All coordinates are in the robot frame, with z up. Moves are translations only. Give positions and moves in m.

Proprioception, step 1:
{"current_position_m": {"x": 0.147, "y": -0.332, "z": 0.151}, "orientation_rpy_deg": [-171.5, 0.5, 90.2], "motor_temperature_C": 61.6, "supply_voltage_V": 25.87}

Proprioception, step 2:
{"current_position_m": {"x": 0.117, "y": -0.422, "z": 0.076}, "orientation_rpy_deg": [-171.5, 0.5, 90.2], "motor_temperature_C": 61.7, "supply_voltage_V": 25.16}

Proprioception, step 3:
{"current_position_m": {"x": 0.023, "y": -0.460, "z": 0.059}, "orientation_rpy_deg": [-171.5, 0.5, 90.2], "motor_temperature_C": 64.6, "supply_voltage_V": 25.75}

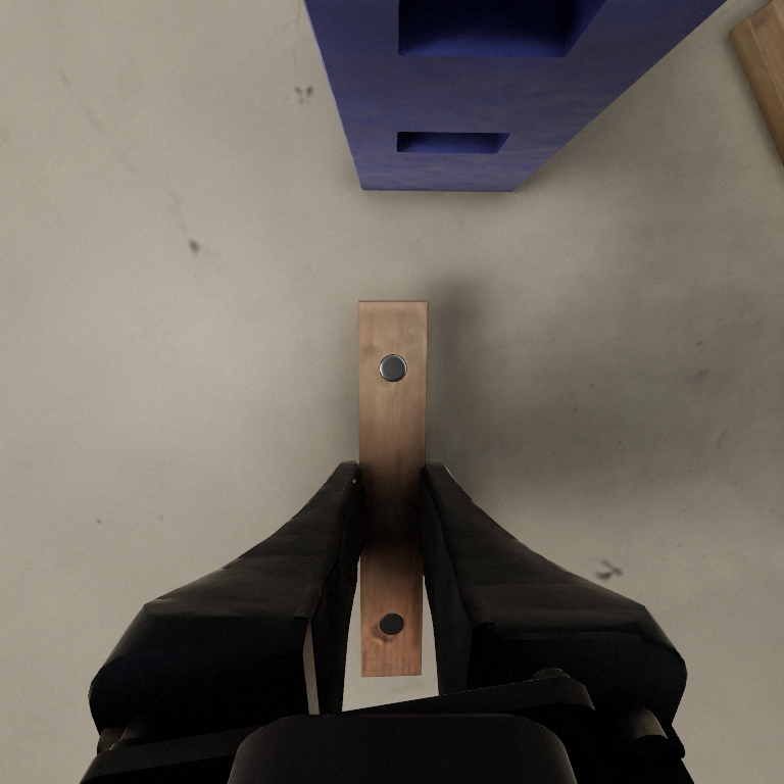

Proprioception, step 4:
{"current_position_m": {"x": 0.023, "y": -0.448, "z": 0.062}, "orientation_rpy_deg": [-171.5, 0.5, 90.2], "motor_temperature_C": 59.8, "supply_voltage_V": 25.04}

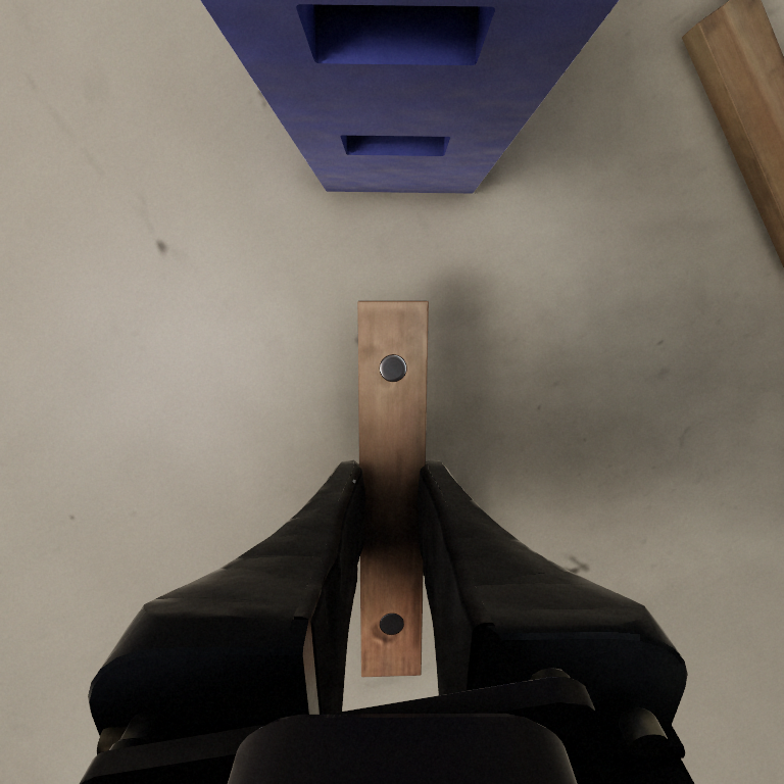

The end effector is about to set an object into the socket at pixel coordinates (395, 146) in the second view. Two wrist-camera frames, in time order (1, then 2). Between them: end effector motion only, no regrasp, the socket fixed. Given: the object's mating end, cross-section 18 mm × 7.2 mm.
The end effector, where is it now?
{"x": 0.023, "y": -0.448, "z": 0.062}

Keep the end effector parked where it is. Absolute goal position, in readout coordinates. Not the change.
{"x": 0.023, "y": -0.448, "z": 0.062}

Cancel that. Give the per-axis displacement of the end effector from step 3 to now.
{"x": 0.000, "y": 0.012, "z": 0.003}
